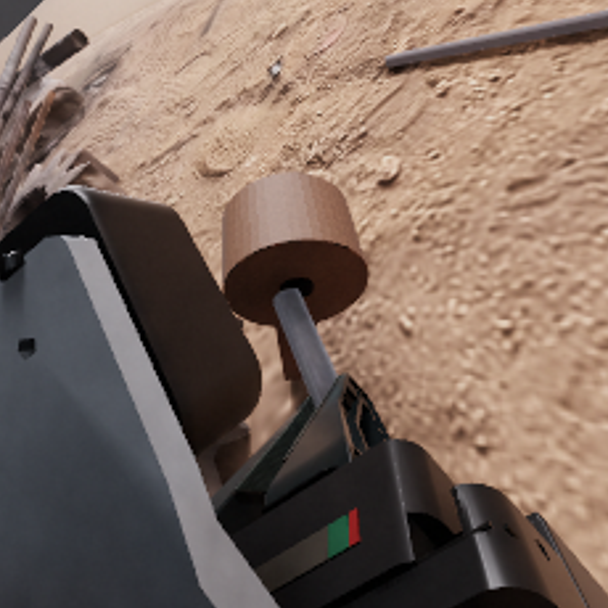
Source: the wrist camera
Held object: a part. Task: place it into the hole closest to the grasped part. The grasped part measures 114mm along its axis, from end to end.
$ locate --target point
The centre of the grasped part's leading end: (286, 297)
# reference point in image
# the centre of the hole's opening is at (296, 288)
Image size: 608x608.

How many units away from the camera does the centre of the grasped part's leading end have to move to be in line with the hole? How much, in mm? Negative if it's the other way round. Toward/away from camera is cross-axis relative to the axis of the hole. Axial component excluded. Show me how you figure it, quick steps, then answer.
Leading end at (286, 297), hole at (296, 288)
Gap along the axis ≈ 6.3 mm
Pushed straight in, it lands at (284, 284)
Its miss has a component of 5.8 px towards the camera
Scale that way ≈ 1.34 px/mm
Offset = 5.8 / 1.34 = 4.3 mm
Answer: +4.3
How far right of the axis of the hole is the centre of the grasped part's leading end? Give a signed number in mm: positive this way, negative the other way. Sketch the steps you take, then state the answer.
Leading end at (286, 297), hole at (296, 288)
Gap along the axis ≈ 6.3 mm
Pushed straight in, it lands at (284, 284)
Its miss has a component of 11.4 px left
Scale that way ≈ 2.31 px/mm
Offset = 11.4 / 2.31 = 4.9 mm
Answer: -4.9
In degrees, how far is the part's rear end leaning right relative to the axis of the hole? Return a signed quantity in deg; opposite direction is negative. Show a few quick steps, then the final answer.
Leading end at (286, 297)
30 mm back along its center line: (315, 364)
If it were straight, that would be at (295, 368)
The difference has a component of 19.5 px right
At about 2.71 px/mm, that's 19.5 / 2.71 = 7.2 mm
Its rear end leans asin(7.2 / 30) = 14° that way, so its leading end points left
Answer: +14
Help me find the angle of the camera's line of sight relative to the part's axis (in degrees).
61
